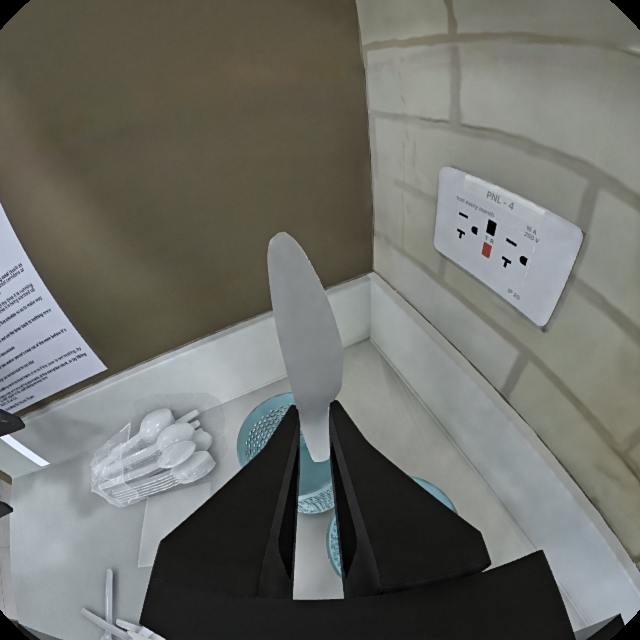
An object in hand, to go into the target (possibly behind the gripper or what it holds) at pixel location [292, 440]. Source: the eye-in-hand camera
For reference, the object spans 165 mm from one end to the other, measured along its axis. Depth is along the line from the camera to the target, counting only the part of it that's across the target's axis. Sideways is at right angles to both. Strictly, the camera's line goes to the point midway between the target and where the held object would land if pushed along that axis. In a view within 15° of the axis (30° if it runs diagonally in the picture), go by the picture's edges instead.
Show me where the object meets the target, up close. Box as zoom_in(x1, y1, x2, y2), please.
zoom_in(170, 350, 450, 630)
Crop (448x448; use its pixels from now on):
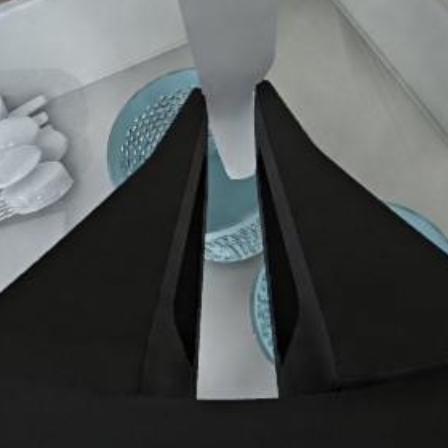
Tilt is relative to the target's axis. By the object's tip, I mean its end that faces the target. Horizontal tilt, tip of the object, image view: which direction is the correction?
Right
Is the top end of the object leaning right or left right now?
Right
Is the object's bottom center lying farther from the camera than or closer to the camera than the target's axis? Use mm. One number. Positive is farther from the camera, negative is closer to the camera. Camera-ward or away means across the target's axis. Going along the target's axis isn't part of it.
-35.0
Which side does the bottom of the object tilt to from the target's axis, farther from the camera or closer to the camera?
farther
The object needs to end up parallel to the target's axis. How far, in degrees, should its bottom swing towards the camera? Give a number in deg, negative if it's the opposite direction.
8.2
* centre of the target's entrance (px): (195, 144)
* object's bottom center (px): (242, 176)
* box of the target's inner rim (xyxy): [110, 69, 286, 230]
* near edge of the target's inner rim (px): (229, 223)
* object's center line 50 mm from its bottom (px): (238, 141)
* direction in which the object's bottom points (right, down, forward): [0.03, 0.63, 0.77]
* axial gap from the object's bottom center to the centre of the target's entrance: 27.8 mm
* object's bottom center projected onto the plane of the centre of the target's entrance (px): (248, 195)
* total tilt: 8.4 degrees
